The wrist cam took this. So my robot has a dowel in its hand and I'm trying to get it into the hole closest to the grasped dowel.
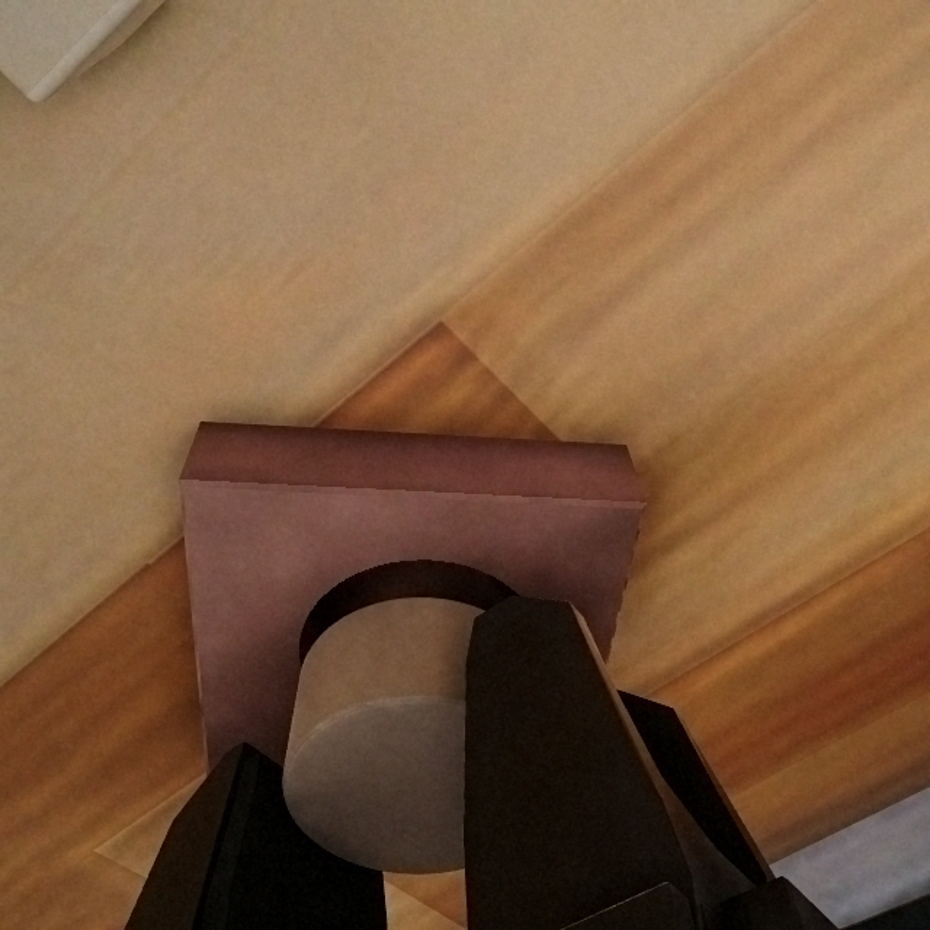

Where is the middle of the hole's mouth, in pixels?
(421, 654)

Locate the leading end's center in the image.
(421, 686)

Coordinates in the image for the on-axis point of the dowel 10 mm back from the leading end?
(419, 758)

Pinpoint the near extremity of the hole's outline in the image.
(420, 559)

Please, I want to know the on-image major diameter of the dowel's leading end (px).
242

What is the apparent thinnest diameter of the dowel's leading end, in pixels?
172

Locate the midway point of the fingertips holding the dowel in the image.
(419, 725)

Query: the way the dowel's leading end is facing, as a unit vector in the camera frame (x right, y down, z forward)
[-0.02, -0.54, 0.84]

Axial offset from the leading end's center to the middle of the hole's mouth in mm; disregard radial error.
3.4 mm

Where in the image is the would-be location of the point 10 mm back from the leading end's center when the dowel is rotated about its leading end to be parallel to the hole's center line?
(421, 759)

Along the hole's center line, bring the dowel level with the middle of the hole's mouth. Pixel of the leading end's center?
(421, 664)

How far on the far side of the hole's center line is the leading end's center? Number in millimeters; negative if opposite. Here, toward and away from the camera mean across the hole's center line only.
1.6

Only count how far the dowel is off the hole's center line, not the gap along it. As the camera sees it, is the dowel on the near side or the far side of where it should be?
the far side
